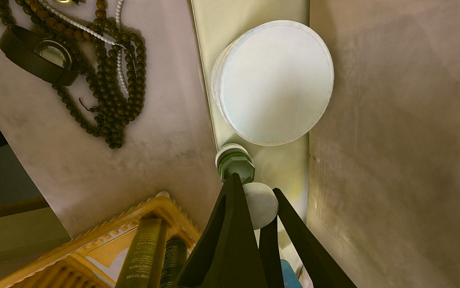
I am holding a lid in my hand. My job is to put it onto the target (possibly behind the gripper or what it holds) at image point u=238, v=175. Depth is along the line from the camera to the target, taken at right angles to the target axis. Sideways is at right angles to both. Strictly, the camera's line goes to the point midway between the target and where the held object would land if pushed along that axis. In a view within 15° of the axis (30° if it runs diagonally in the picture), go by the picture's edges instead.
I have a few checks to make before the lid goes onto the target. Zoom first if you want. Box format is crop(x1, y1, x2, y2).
crop(200, 150, 320, 270)
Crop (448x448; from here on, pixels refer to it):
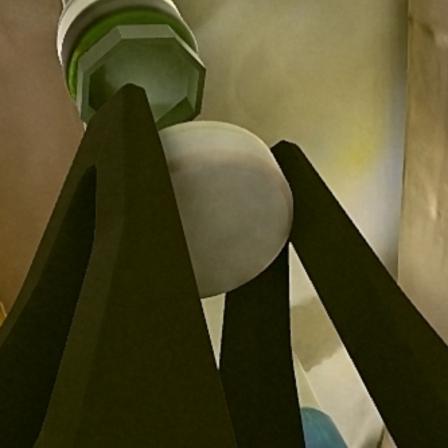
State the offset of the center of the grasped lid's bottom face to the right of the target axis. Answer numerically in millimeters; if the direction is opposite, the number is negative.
0.5
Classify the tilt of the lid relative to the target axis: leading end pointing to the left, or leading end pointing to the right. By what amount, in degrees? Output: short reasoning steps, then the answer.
Leading end at (189, 195)
10 mm back along its center line: (205, 237)
If it were straight, that would be at (206, 235)
The difference has a component of 2.4 px to the left
At about 6.06 px/mm, that's 2.4 / 6.06 = 0.4 mm
Its rear end leans asin(0.4 / 10) = 2° that way, so its leading end points to the right
=> Right, 2 deg
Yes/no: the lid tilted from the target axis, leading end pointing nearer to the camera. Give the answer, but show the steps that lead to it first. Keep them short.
Leading end at (189, 195)
10 mm back along its center line: (205, 237)
If it were straight, that would be at (206, 235)
The difference has a component of 1.5 px further from the camera
At about 4.55 px/mm, that's 1.5 / 4.55 = 0.3 mm
Its rear end leans asin(0.3 / 10) = 2° that way, so its leading end points nearer to the camera
=> Yes
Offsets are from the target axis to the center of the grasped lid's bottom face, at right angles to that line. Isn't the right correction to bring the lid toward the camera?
Yes
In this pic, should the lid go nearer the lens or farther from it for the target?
Nearer
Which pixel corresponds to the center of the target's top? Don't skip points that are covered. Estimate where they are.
(143, 94)
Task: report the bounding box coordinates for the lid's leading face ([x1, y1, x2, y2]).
[99, 119, 277, 264]
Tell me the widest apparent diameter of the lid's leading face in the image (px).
184 px
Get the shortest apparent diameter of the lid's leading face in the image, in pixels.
138 px
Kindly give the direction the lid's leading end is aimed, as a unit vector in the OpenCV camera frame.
[-0.16, -0.41, 0.90]
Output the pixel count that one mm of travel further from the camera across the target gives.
4.1
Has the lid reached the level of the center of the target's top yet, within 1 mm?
No
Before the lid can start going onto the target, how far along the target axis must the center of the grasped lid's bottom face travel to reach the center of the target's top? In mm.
23.5 mm
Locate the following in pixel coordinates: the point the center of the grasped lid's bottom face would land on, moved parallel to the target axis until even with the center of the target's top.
(158, 122)
